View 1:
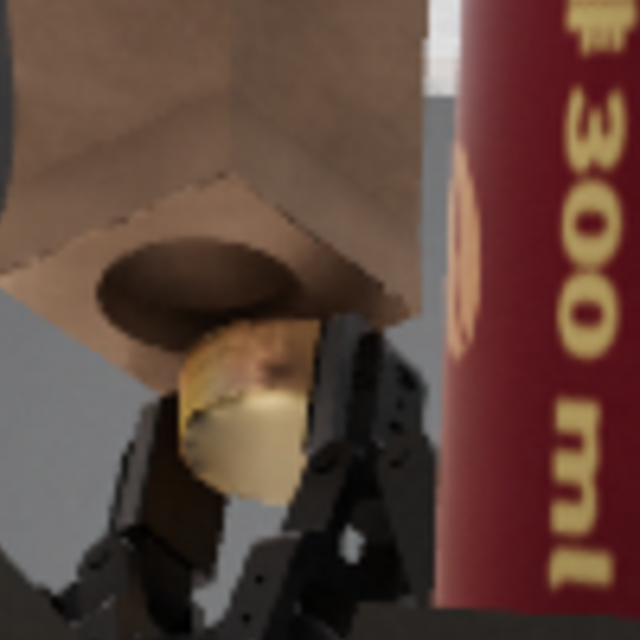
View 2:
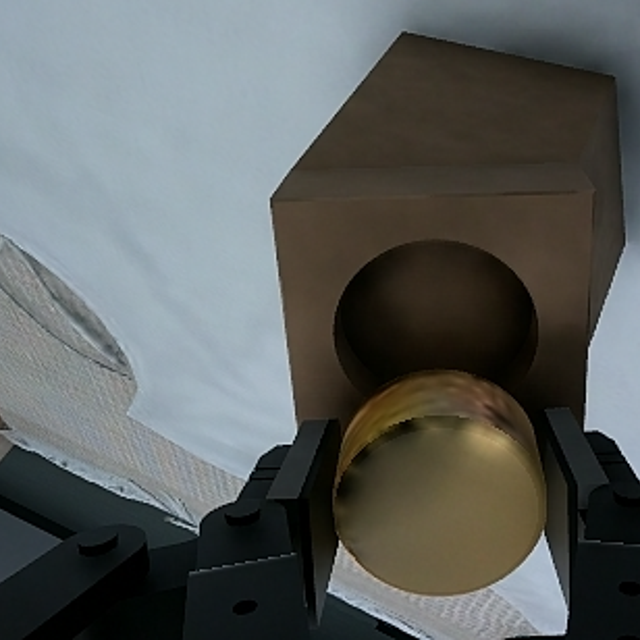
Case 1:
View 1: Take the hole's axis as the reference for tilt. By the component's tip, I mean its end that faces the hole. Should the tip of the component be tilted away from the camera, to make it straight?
No
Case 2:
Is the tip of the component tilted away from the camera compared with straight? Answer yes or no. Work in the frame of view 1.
yes
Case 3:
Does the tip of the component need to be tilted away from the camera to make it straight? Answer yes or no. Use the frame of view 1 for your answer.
no
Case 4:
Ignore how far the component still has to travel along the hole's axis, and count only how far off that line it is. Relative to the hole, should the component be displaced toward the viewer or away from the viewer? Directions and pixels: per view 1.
Toward the viewer
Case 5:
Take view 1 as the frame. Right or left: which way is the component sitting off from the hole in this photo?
right
